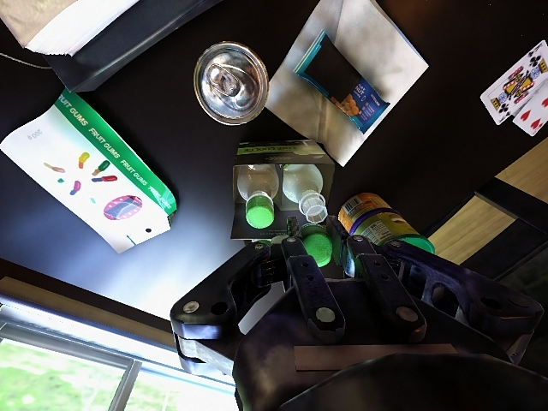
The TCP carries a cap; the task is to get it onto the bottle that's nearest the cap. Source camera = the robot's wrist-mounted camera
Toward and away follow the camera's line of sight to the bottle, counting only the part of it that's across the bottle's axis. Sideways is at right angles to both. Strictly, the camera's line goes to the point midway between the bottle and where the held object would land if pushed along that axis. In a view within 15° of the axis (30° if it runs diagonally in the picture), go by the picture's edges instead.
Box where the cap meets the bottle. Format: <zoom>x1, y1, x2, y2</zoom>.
<zoom>260, 180, 360, 280</zoom>
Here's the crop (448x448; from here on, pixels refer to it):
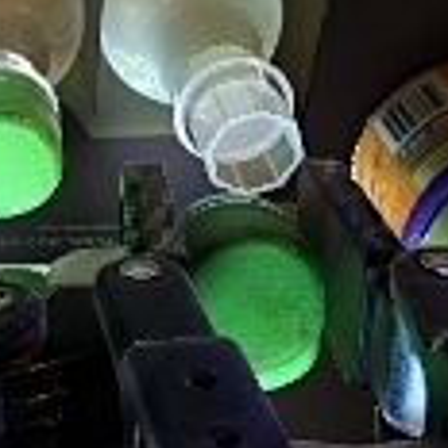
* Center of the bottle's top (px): (254,154)
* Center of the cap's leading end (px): (230,264)
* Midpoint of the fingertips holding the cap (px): (230,213)
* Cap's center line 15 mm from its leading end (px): (246,300)
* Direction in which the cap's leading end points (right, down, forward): [-0.01, -0.22, 0.97]
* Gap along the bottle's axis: 37 mm
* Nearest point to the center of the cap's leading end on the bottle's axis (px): (306,266)
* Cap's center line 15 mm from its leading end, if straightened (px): (251,323)
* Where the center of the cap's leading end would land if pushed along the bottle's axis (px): (188,152)
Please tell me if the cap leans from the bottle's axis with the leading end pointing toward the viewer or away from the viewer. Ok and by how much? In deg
Away, 17 deg
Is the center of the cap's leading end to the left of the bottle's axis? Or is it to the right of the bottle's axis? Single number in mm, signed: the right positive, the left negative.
-12
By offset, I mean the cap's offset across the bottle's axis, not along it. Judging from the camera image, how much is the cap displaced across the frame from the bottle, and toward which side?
12 mm toward the left
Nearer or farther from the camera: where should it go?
farther
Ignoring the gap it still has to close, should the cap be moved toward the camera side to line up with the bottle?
No
